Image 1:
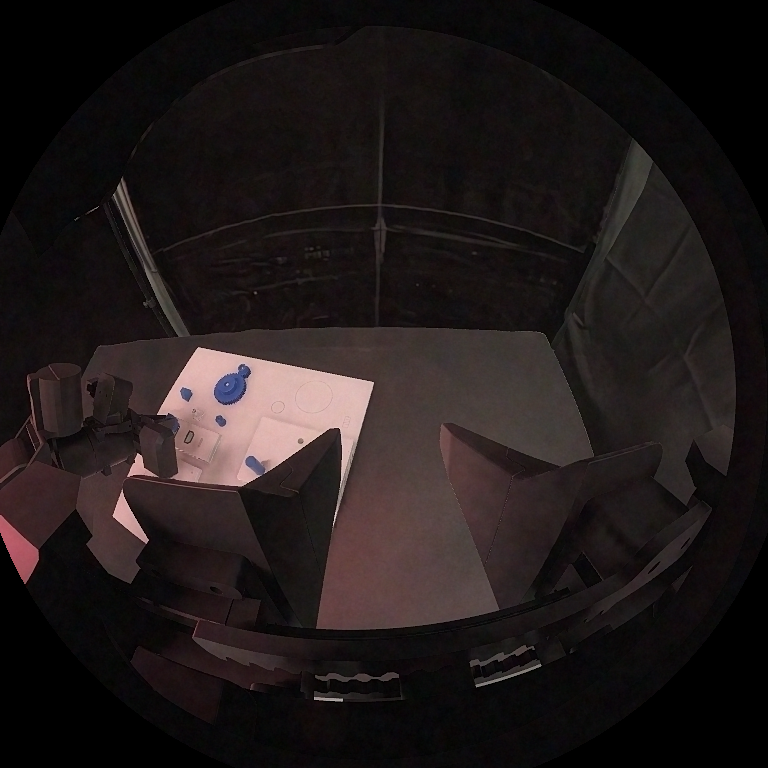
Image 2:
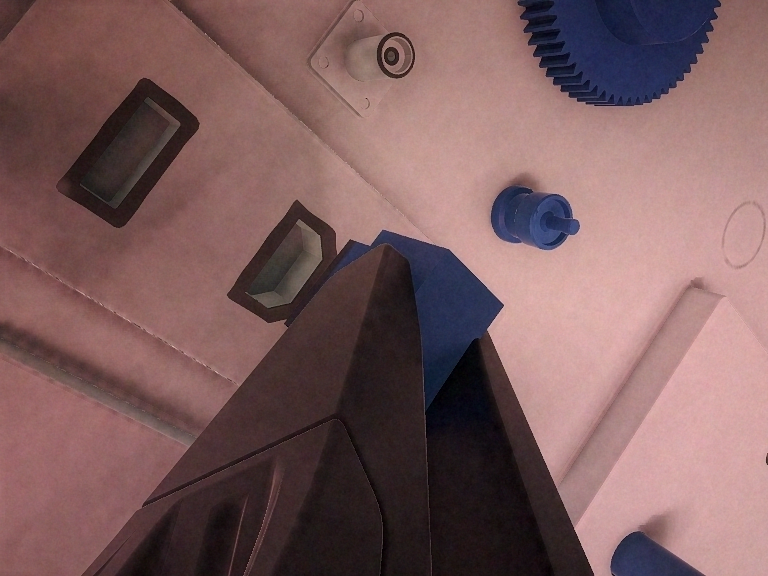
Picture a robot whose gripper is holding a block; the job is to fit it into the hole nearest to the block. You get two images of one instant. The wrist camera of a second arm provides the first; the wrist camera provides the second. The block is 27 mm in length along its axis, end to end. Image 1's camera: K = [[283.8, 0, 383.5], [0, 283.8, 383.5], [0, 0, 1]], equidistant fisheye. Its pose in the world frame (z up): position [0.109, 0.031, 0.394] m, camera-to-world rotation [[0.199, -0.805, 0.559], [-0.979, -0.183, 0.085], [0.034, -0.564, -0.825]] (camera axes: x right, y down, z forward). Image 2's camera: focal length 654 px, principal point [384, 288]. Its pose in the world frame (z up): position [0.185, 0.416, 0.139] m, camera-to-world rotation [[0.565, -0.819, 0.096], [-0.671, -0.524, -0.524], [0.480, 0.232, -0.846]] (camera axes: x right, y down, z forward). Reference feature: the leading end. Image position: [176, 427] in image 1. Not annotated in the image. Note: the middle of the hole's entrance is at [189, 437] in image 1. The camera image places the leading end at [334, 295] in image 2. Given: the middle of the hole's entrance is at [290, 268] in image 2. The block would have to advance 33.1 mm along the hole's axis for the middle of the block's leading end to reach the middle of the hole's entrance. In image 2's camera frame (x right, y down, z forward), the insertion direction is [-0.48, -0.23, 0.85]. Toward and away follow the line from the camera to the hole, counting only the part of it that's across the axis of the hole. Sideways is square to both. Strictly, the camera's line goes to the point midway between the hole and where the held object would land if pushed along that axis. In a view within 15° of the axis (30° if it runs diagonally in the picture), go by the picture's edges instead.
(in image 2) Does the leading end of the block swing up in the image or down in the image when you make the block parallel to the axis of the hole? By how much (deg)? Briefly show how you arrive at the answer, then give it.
Leading end at [334, 295]
20 mm back along its center line: [399, 329]
If it were straight, that would be at [398, 332]
The difference has a component of 3.0 px up in the image
At about 7.67 px/mm, that's 3.0 / 7.67 = 0.4 mm
Its rear end leans asin(0.4 / 20) = 1° that way, so its leading end points down in the image
=> 1° up

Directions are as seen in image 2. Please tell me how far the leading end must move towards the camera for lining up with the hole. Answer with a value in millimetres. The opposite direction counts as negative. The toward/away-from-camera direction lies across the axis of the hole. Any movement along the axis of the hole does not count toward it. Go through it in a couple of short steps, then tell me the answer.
Image 2: leading end at [334, 295], hole at [290, 268]
Image 1: leading end at [176, 427], hole at [189, 437]
Let g be the gap along the axis, d the offset away from image 2's camera, and s the offset downward in image 2
s ≈ 0.2 mm
In image 2 it looks 8.0 mm out along the axis: 0.41 g + 0.91 d = 8.0
In image 1 it looks 26.3 mm out along the axis: 0.67 g - 0.7 d - 0.24 s = 26.3
Solving: g = 33.0 mm, d = -6.1 mm
=> -6.1

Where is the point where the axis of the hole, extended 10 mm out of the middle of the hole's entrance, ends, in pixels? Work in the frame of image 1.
[186, 434]

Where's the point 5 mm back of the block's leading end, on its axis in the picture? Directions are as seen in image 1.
[174, 426]

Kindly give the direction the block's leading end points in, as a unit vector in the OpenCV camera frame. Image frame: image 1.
[-0.03, 0.58, 0.81]

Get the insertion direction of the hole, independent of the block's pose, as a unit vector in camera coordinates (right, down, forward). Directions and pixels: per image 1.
[-0.03, 0.56, 0.82]

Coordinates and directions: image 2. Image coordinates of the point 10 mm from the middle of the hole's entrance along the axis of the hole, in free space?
[309, 279]

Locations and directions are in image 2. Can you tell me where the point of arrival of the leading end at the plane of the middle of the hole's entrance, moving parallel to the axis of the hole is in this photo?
[265, 255]

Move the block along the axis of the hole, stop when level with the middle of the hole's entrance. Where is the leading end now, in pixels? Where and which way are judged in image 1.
[186, 436]
